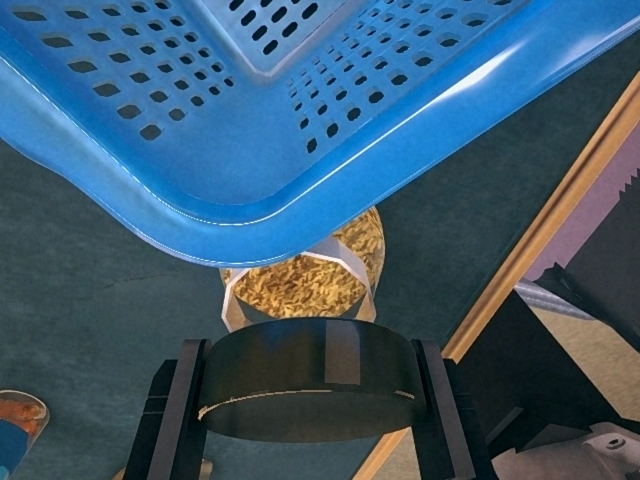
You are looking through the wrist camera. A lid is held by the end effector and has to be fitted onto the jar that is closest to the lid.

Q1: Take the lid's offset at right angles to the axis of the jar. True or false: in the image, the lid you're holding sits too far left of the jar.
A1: False
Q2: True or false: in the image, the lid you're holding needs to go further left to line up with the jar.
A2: True
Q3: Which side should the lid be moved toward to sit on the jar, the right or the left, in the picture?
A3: left
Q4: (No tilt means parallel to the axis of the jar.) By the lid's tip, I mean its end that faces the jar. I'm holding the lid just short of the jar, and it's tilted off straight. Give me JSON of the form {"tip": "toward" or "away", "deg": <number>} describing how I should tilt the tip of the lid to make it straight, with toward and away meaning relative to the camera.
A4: {"tip": "away", "deg": 20.5}
